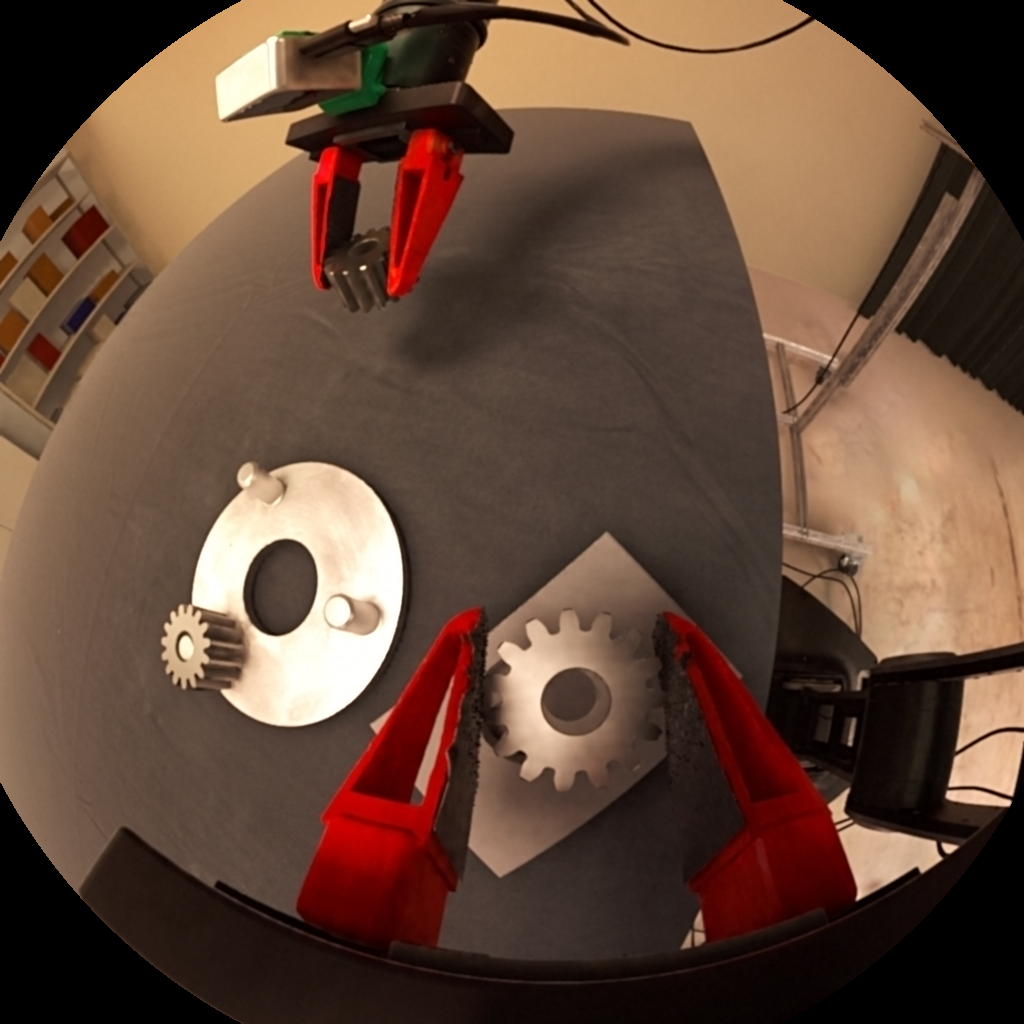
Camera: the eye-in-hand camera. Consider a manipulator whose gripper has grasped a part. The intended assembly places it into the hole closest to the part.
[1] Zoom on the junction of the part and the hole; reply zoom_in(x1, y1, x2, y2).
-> zoom_in(410, 480, 750, 820)
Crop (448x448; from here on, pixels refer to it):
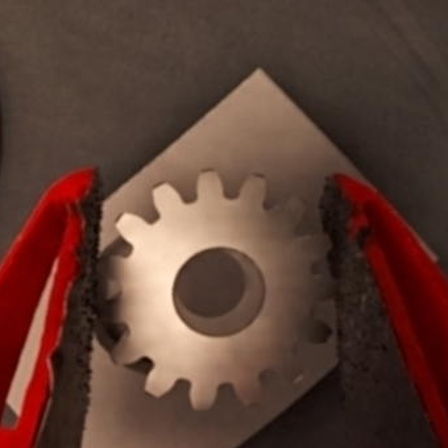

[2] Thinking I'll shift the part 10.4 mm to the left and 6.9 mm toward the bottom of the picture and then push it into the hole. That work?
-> Yes. It's already straight, so go ahead.
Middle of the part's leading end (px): (210, 283)
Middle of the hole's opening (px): (167, 300)
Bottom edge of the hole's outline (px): (167, 378)
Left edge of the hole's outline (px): (85, 299)
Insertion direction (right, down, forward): [0.10, 0.37, 0.92]
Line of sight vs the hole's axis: 7 degrees
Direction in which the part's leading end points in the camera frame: [0.09, 0.39, 0.92]
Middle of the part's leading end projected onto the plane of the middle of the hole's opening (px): (206, 274)
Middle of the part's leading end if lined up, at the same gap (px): (161, 315)
